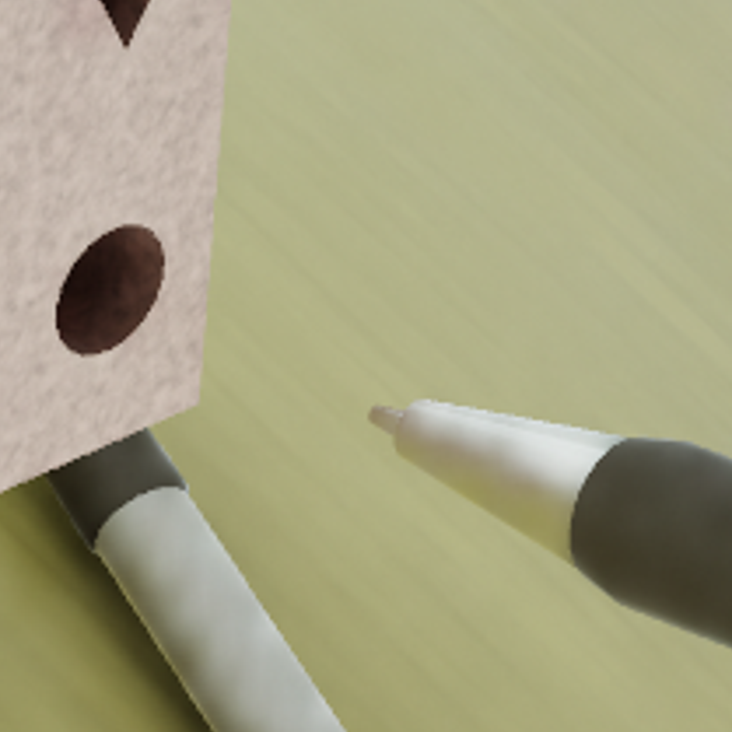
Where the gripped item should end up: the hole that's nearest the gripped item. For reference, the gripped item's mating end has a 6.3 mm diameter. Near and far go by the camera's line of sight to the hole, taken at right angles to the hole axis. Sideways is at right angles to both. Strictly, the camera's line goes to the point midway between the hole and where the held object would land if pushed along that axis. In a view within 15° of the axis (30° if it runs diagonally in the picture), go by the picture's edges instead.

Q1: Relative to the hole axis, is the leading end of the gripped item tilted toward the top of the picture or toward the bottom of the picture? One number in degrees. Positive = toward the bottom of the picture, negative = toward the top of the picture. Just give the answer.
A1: +9

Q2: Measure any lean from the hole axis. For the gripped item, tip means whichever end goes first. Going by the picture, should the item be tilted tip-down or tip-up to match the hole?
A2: tip-up

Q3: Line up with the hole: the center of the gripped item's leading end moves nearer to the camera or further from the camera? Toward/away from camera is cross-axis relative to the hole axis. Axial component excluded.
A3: Further

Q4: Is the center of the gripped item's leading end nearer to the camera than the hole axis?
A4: Yes

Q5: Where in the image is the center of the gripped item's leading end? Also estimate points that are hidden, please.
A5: [374, 414]

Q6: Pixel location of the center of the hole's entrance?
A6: [110, 290]

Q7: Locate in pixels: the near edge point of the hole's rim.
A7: [71, 266]

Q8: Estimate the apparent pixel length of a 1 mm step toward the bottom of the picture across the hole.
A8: 15.6

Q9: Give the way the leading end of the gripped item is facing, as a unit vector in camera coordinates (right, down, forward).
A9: [-0.65, -0.29, 0.70]

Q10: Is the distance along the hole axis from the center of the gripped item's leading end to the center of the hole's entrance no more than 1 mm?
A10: No

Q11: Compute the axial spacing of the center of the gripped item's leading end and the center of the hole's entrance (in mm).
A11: 23.4

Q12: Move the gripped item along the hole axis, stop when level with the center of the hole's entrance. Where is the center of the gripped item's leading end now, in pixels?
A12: [116, 253]
